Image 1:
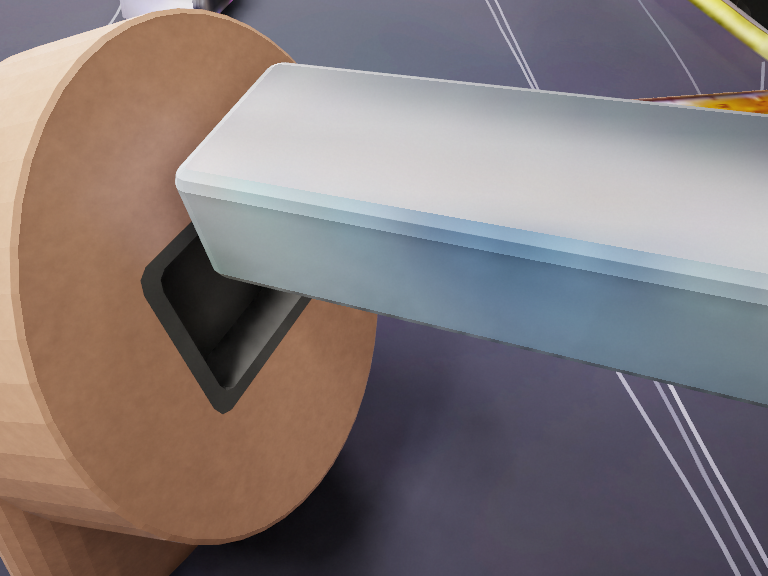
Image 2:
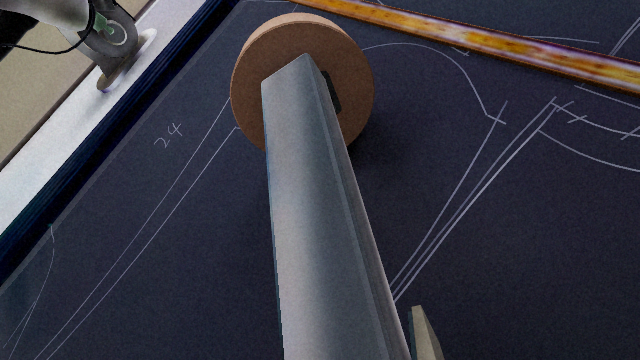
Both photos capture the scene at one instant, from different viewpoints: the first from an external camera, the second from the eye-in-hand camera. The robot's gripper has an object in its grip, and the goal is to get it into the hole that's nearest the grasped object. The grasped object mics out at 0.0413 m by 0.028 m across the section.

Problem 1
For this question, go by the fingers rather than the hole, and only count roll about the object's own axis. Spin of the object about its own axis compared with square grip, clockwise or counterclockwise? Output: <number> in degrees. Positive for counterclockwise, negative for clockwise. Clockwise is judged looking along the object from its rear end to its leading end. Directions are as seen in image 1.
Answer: -2
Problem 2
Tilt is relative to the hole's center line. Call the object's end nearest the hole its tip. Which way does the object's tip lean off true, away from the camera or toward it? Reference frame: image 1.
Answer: Toward
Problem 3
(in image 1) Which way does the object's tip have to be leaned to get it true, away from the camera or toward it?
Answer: Away
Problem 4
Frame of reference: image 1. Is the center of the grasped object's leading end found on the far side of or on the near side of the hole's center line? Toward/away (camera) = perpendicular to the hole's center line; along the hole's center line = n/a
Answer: near side
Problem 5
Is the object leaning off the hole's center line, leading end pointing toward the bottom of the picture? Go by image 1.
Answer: no
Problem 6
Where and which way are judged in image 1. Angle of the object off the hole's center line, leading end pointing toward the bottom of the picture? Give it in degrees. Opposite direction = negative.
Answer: -15
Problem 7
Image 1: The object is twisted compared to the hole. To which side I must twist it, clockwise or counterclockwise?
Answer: Clockwise
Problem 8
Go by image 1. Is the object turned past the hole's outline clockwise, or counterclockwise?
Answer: counterclockwise
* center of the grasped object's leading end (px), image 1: (241, 166)
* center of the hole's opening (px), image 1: (247, 275)
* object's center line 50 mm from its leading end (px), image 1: (462, 204)
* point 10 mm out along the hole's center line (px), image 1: (281, 273)
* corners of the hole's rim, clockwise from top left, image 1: (266, 164), (318, 273), (226, 397), (155, 278)
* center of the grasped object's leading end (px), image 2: (293, 80)
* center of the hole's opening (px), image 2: (305, 105)
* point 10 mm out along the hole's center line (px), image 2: (306, 110)
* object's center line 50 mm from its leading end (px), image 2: (302, 128)
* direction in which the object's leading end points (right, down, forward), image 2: [-0.18, -0.83, 0.53]
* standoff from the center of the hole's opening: 11.7 mm
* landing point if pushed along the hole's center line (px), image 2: (292, 74)
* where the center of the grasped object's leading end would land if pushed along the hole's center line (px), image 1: (199, 172)
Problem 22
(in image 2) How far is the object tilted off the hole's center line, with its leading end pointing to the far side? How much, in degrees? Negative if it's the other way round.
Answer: -16
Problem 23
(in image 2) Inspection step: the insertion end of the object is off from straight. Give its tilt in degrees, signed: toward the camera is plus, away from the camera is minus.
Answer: 16°
